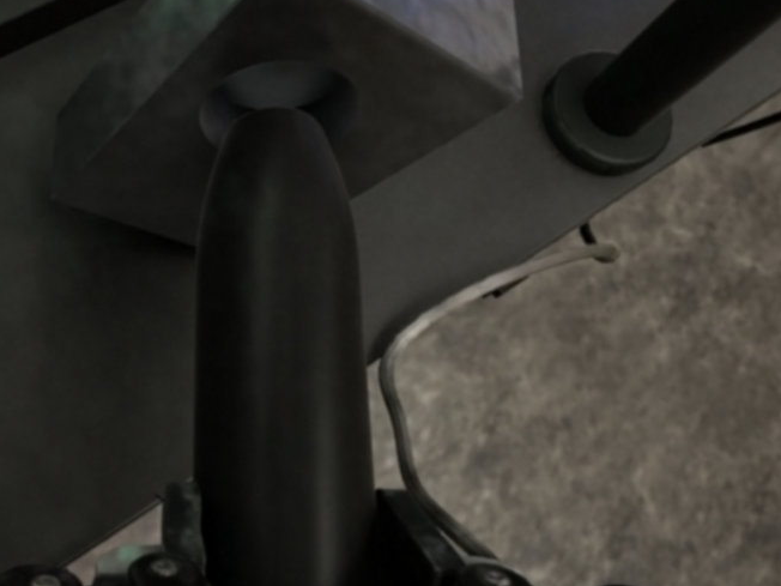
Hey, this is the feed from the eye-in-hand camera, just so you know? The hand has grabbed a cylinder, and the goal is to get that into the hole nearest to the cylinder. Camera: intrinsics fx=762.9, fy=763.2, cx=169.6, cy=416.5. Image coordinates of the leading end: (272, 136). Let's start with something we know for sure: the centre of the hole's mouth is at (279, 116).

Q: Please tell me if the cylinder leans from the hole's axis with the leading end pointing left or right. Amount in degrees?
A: left, 1 degree
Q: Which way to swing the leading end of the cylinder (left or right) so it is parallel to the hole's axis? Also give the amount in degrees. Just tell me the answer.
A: right, 1 degree
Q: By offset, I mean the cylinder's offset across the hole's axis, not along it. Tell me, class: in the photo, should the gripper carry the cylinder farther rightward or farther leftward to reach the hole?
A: It should carry it farther rightward.
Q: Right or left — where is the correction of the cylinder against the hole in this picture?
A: Right
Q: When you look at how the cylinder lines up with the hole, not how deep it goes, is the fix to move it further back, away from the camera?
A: No
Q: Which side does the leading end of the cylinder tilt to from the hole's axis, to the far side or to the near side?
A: far side
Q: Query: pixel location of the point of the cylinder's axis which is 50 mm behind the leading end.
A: (276, 315)
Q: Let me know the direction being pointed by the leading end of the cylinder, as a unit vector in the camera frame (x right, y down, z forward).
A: [0.02, -0.95, 0.30]
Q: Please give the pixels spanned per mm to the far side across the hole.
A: 2.6
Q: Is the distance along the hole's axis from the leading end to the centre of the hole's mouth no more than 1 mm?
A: yes
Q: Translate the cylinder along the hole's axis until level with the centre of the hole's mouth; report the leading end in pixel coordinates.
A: (272, 133)
